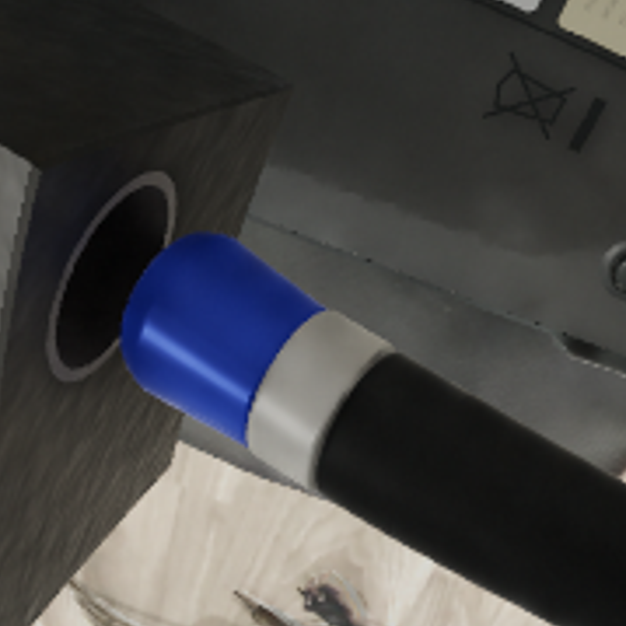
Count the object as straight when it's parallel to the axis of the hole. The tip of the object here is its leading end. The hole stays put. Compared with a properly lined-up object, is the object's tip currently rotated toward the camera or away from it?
The tip is rotated 8° away from the camera.
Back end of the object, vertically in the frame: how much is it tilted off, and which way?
4°, down
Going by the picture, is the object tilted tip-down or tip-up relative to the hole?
tip-up
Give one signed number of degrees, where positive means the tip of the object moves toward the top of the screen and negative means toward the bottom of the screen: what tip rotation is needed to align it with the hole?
-4
